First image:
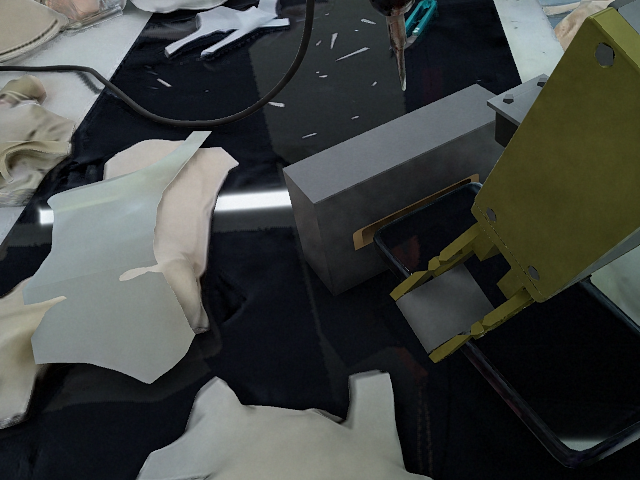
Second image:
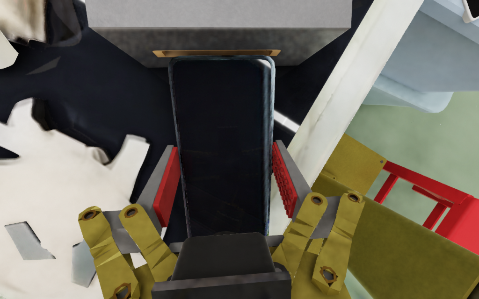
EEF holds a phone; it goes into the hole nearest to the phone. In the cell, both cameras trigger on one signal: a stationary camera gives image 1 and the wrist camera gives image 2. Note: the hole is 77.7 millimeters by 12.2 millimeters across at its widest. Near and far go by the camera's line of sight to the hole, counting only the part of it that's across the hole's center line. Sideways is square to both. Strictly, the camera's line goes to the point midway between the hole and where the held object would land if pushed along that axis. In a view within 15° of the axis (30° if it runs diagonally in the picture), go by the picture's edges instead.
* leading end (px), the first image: (422, 210)
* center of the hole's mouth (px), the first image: (418, 210)
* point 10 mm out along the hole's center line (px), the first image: (427, 219)
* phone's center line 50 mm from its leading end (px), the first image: (475, 263)
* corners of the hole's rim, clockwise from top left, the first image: (361, 230), (471, 176), (471, 192), (363, 245)
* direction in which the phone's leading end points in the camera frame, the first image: [-0.47, -0.61, 0.64]
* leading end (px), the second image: (221, 56)
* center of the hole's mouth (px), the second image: (218, 53)
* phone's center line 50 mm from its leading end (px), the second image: (224, 125)
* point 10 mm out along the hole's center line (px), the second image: (219, 68)
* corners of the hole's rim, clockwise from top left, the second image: (160, 50), (273, 50), (269, 55), (165, 56)
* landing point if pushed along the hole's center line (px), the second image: (221, 53)
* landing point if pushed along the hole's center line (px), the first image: (421, 208)
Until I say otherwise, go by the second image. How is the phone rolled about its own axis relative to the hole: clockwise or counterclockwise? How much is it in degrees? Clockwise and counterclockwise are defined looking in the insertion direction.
counterclockwise, 2°
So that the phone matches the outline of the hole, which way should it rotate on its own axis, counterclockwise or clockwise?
clockwise
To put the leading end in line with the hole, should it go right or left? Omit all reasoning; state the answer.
left
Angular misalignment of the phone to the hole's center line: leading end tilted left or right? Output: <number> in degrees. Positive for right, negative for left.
0
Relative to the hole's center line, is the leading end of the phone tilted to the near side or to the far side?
near side
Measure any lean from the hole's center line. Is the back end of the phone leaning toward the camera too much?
No
